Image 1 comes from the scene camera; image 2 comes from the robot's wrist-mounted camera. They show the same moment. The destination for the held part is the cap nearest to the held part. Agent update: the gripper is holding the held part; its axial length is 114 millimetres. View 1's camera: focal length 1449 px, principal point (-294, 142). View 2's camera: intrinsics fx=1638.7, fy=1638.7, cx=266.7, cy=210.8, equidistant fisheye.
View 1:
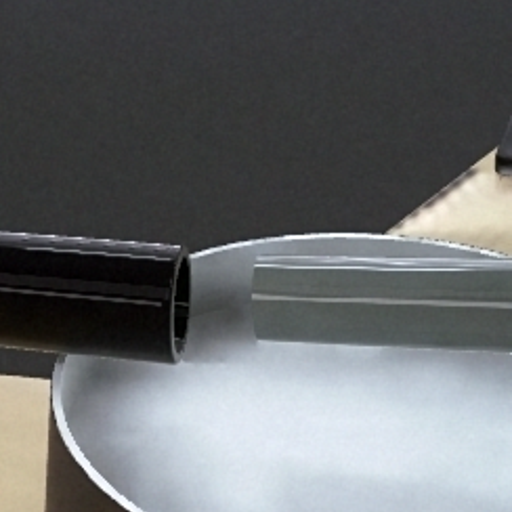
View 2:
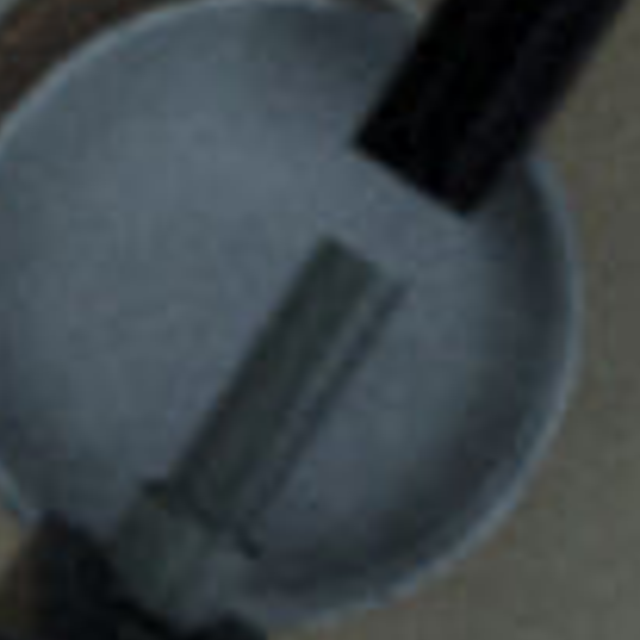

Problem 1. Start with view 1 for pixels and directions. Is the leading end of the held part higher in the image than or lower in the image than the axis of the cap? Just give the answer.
Higher
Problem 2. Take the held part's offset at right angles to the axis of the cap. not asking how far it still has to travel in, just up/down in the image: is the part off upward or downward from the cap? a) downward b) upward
b
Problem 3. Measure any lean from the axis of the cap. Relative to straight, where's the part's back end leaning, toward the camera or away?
It's leaning toward the camera.
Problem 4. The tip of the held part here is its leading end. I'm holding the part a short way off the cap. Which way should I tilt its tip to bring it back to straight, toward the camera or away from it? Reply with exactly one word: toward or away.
toward
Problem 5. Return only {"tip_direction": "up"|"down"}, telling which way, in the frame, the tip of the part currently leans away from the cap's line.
{"tip_direction": "down"}
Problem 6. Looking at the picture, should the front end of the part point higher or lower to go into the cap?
higher
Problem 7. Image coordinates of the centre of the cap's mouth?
(181, 304)
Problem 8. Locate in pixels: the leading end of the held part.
(259, 297)
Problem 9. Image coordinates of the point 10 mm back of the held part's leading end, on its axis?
(365, 301)
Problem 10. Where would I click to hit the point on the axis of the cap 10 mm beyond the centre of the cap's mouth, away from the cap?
(282, 314)
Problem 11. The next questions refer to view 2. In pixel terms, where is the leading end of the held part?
(366, 261)
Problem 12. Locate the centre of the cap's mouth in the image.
(408, 183)
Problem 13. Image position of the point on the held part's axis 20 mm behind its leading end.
(243, 454)
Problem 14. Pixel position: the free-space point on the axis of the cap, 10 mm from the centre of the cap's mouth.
(347, 279)
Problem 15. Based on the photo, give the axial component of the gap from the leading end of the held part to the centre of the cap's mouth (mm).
7.7
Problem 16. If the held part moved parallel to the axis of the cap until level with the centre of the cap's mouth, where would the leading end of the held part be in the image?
(413, 187)
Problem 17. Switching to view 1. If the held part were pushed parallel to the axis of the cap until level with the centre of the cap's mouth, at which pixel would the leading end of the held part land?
(181, 290)
